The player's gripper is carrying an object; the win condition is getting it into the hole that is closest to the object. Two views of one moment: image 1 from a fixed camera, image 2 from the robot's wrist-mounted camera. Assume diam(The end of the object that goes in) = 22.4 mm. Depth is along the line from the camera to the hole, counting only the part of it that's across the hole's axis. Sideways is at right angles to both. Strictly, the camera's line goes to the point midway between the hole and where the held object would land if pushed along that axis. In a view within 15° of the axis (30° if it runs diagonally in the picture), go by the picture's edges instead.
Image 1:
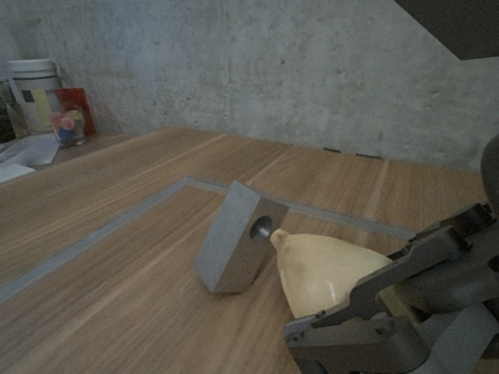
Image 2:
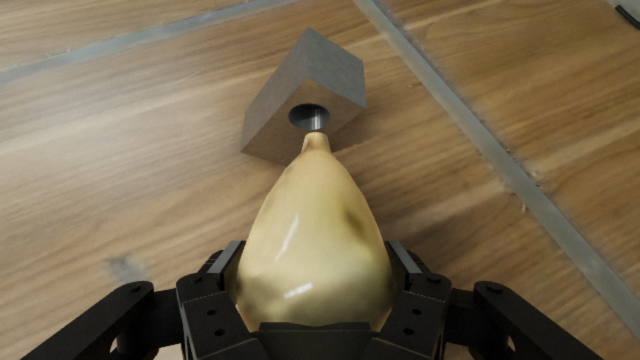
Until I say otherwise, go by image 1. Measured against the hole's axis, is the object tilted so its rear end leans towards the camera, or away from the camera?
away

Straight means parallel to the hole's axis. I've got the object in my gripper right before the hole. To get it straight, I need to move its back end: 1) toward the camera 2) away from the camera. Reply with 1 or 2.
1

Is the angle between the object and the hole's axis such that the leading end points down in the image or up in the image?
up

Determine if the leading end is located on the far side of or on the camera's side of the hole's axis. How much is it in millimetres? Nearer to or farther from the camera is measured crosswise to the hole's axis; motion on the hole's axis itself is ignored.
2.5 mm to the far side
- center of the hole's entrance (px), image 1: (261, 229)
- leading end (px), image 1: (275, 234)
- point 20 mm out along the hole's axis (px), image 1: (278, 242)
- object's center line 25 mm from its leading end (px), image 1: (298, 255)
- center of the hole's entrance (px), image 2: (309, 117)
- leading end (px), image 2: (316, 135)
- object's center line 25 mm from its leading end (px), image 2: (315, 180)
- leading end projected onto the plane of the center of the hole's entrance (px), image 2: (316, 117)
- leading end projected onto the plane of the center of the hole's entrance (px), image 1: (265, 227)

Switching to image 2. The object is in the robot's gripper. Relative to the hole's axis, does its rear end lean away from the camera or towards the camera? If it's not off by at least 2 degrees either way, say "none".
away
